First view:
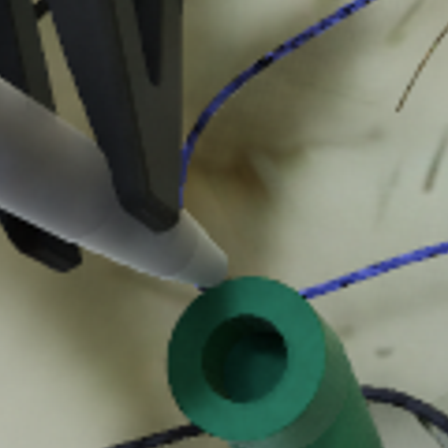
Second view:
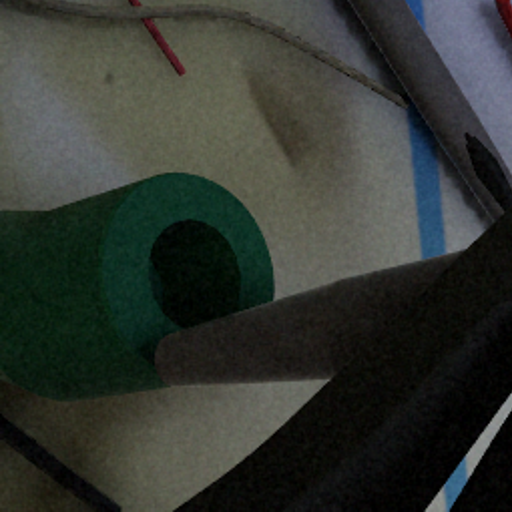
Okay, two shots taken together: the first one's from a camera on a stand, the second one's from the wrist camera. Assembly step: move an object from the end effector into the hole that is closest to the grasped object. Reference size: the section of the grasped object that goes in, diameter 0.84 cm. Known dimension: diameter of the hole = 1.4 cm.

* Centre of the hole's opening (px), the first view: [243, 358]
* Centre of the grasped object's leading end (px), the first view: [210, 268]
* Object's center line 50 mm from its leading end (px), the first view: [102, 204]
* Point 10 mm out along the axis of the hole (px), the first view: [229, 349]
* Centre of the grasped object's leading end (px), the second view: [174, 360]
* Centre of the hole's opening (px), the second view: [196, 275]
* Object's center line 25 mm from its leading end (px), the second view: [353, 328]
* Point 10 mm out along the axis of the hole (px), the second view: [253, 261]
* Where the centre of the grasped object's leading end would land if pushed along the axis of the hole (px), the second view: [139, 366]
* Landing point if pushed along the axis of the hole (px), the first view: [219, 276]
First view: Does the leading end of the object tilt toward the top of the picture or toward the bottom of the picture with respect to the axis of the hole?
Up
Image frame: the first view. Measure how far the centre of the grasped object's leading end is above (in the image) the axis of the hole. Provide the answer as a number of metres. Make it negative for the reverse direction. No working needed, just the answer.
0.013
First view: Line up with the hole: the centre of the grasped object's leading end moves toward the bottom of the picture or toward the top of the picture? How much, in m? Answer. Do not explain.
Down, 0.013 m
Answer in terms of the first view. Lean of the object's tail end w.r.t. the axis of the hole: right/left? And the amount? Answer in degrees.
Left, 1 degree
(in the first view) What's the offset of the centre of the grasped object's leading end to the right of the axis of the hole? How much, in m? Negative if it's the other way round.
-0.004
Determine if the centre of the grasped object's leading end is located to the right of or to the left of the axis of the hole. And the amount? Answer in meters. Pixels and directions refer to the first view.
Left, 0.004 m
